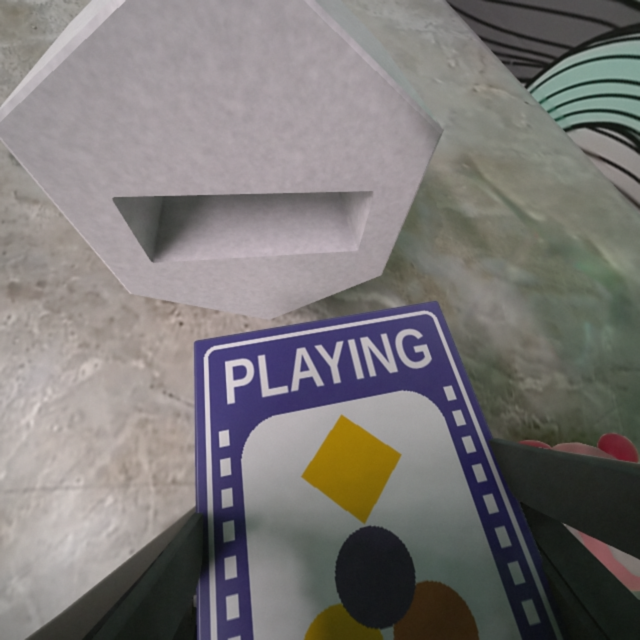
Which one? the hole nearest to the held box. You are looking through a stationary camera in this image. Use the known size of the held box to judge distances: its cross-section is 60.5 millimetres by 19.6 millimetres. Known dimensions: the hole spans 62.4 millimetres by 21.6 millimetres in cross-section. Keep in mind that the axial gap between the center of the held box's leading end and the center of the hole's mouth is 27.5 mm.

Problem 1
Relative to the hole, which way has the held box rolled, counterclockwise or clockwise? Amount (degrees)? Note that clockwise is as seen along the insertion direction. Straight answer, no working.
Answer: 5° counterclockwise
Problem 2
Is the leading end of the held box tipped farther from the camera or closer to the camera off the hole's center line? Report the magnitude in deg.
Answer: 6° closer
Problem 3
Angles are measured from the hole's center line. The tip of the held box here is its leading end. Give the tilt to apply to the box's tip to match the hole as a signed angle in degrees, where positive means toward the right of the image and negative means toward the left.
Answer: +2°
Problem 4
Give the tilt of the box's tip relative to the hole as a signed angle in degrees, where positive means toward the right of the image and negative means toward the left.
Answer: -2°
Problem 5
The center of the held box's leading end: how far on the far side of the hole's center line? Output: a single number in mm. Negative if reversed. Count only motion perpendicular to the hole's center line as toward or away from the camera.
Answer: 14
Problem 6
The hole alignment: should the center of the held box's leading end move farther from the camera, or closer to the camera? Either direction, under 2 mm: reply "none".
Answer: Closer
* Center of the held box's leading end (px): [319, 333]
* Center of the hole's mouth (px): [257, 228]
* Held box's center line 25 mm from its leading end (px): [339, 429]
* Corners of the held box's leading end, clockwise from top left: [192, 339], [438, 298], [412, 328], [218, 362]
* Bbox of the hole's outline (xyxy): [110, 190, 375, 262]
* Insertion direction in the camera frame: [-0.16, -0.86, 0.49]
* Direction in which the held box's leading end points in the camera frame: [-0.19, -0.90, 0.39]
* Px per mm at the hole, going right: 3.7
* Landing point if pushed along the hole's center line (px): [306, 257]
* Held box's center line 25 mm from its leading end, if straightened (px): [337, 428]
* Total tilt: 6°
